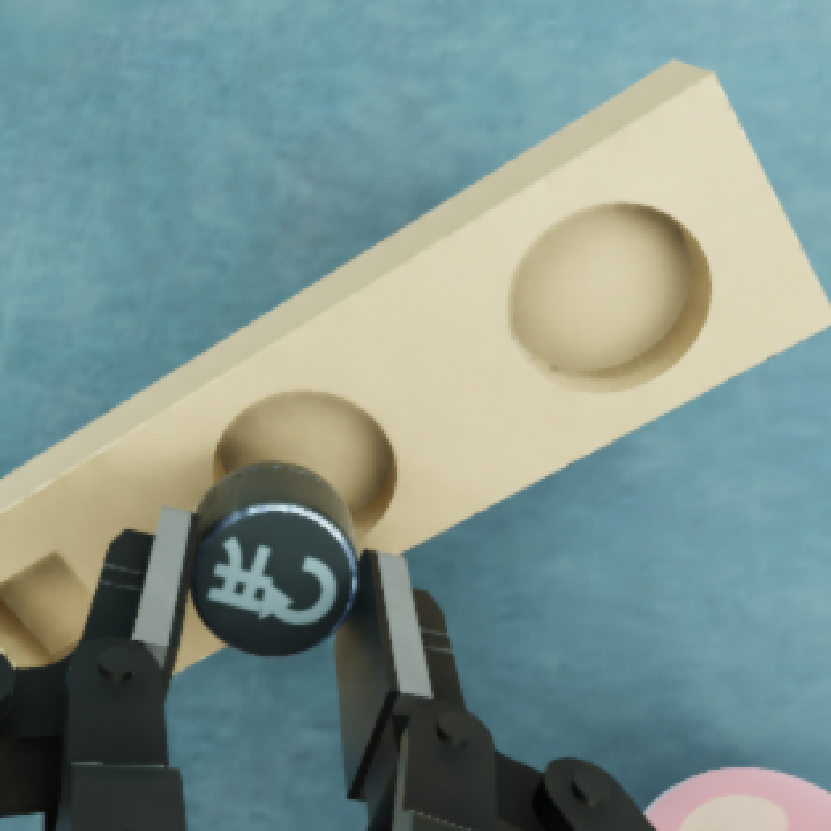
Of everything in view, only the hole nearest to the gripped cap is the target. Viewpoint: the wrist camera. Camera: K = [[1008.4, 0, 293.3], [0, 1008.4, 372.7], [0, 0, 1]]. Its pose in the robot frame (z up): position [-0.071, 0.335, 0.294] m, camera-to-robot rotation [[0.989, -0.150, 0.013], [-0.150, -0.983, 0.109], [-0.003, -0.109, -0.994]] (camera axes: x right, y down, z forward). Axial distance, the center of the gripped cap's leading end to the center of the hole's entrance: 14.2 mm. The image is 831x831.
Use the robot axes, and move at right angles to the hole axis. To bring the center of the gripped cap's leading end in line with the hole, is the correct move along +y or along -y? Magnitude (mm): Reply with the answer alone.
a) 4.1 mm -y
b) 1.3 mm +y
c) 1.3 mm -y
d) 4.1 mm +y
d

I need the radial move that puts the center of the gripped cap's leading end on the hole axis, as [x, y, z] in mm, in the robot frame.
[6.4, 4.1, 3.0]

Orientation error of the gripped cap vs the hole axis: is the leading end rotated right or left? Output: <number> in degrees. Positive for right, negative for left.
-5

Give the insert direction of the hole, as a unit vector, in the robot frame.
[0.11, 0.47, -0.87]

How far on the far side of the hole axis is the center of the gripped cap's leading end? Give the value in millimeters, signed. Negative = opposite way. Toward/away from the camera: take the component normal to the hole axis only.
6.3

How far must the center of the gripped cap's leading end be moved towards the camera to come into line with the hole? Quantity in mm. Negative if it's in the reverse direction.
6.3

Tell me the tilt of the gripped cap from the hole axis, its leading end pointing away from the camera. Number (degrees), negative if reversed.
9

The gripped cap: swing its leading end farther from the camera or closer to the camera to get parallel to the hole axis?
Closer

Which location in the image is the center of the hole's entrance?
(304, 474)

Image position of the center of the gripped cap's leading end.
(271, 538)

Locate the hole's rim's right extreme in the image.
(396, 483)

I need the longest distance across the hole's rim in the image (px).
184

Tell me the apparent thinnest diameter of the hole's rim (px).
162

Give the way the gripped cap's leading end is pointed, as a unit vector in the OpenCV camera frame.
[-0.06, -0.25, 0.97]

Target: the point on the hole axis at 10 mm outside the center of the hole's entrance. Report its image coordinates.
(302, 500)

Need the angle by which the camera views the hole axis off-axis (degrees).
28

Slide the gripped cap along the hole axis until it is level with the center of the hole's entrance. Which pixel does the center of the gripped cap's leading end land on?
(275, 500)

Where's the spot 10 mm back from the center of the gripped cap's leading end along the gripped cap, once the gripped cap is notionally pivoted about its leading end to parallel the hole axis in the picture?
(267, 568)
